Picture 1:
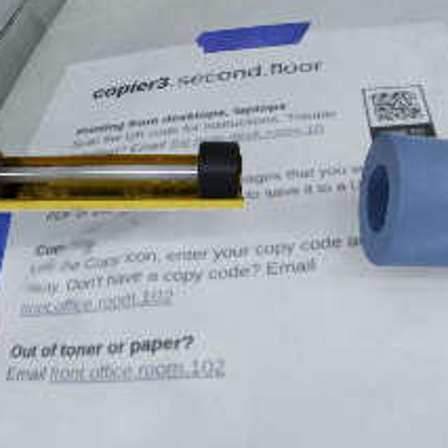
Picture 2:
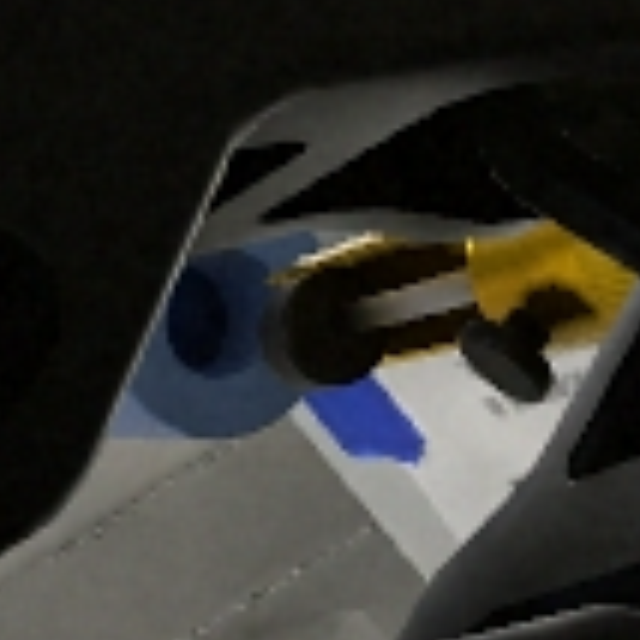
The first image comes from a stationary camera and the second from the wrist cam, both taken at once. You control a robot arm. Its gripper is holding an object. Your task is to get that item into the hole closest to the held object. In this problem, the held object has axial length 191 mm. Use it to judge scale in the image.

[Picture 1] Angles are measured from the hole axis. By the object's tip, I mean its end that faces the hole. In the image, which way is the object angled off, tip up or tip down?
Tip up
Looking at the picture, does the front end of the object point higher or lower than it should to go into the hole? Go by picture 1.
higher
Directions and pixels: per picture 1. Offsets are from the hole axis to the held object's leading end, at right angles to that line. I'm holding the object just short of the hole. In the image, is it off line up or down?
up
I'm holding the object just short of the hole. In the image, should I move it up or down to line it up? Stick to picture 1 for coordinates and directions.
down
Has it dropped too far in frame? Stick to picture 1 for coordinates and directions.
No
